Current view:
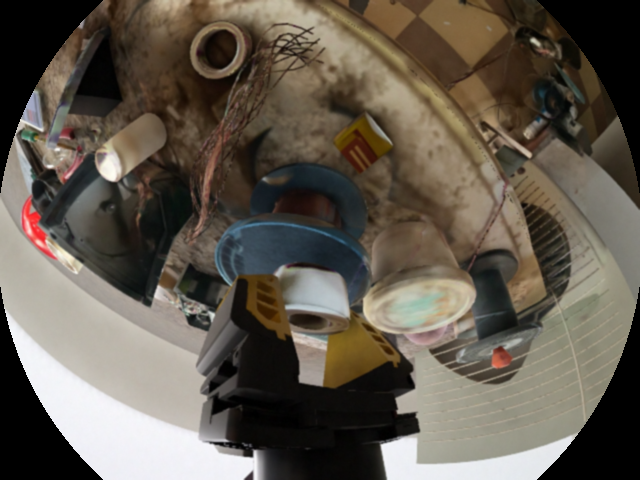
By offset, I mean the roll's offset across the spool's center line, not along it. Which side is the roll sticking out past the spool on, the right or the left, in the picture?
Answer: right

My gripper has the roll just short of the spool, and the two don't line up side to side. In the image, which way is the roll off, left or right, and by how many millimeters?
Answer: Right, 14.1 mm

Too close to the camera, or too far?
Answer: Too close.

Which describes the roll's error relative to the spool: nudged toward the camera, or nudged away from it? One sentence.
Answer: It's nudged toward the camera.
